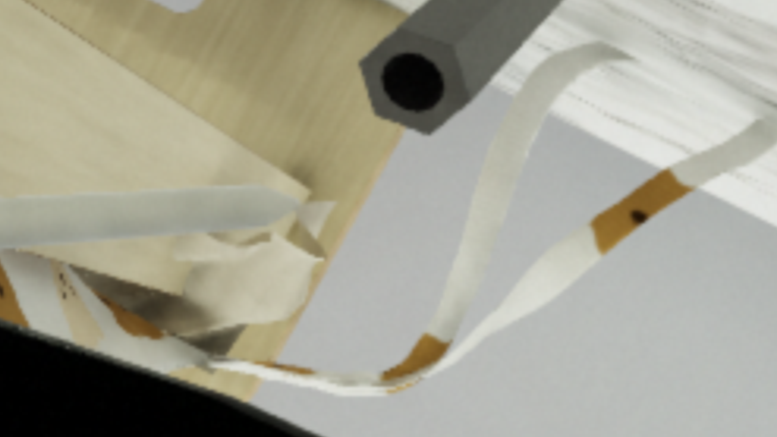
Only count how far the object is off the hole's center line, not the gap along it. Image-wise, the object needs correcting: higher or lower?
Higher
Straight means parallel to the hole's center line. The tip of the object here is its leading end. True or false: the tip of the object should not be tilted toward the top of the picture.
False
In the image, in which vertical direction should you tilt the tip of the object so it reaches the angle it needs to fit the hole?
Up
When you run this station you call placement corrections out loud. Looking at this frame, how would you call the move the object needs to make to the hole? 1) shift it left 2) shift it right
2
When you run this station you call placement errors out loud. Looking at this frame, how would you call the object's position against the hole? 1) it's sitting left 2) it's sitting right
1
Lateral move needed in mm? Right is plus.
1.8 mm
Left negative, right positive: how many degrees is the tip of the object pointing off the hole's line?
11°
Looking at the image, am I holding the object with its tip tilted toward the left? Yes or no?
No
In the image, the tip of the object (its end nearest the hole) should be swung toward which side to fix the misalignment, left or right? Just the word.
left
